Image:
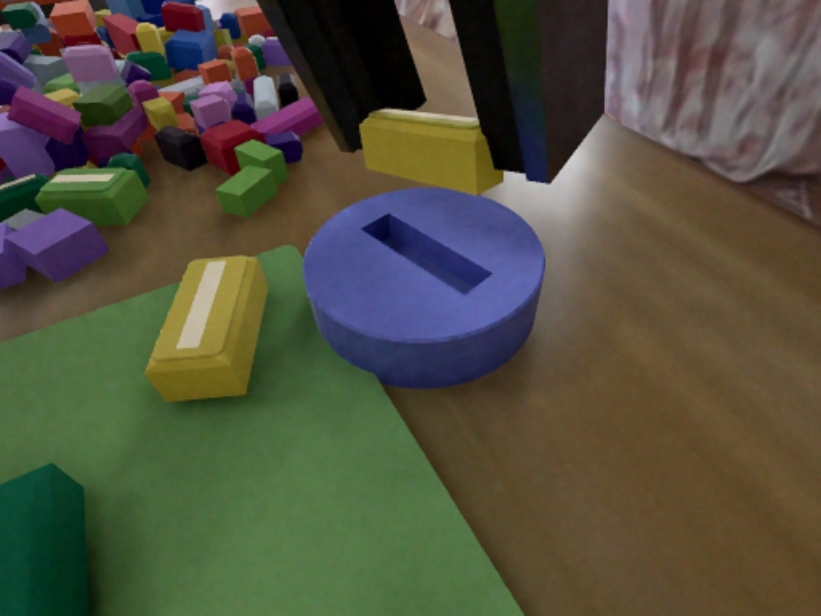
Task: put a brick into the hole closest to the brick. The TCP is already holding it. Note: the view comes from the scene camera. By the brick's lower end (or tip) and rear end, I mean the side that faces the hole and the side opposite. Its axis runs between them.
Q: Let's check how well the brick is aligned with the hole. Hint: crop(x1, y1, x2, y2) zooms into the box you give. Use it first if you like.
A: crop(320, 30, 600, 310)
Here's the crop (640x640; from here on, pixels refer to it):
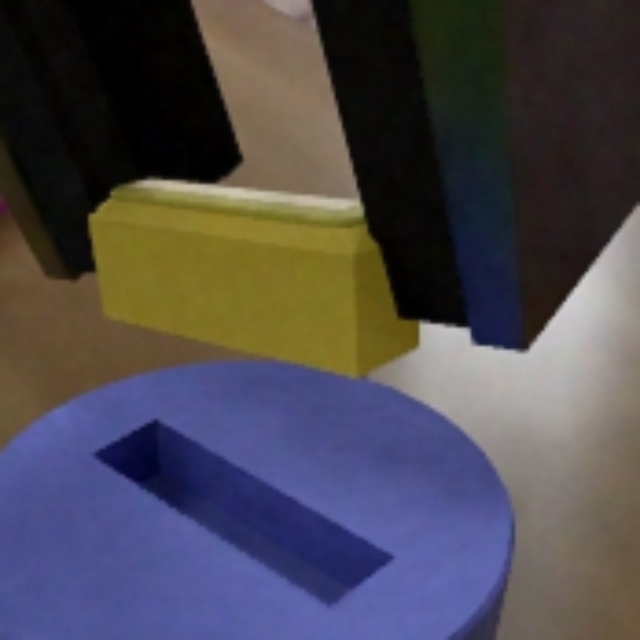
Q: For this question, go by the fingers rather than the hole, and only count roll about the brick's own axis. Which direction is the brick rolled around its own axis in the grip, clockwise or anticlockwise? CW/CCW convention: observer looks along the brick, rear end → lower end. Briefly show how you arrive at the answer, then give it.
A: Across its lower end, its midline runs from [217, 344] to [277, 318]
Square in the fingers, that would run from [219, 345] to [275, 317]
So it's rolled about 4° clockwise
Final answer: Clockwise
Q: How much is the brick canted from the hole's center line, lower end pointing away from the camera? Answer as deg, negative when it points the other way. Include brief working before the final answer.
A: If it were straight, the brick would be seen about 61° from end-on
It's seen about 72° from end-on
Its rear end leans 72 - 61 = 11° further from the camera, so its lower end points nearer to the camera
Final answer: -11
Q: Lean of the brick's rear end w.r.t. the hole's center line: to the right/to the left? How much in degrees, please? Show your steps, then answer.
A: Lower end at [248, 331]
10 mm back along its center line: [237, 215]
If it were straight, that would be at [245, 222]
The difference has a component of 7.9 px to the left
At about 11.85 px/mm, that's 7.9 / 11.85 = 0.7 mm
Its rear end leans asin(0.7 / 10) = 4° that way, so its lower end points to the right
Final answer: Left, 4°
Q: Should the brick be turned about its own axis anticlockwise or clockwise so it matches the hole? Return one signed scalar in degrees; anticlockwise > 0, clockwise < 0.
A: -1
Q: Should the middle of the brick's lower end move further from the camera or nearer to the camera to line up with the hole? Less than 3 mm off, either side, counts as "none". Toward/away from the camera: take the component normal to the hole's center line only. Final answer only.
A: Nearer
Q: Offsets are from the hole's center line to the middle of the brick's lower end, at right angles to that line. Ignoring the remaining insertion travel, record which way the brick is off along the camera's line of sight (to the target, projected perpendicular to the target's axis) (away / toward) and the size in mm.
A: Away, 5.0 mm
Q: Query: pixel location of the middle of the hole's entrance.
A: [233, 502]
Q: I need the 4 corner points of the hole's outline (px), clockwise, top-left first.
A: [90, 455], [155, 418], [395, 557], [329, 606]
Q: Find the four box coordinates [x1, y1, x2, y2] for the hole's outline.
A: [90, 418, 395, 606]
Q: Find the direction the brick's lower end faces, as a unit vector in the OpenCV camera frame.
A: [0.11, 0.82, 0.56]
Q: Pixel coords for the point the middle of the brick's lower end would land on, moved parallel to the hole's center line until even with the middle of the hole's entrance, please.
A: [251, 471]
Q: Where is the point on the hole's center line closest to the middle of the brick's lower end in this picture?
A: [228, 361]
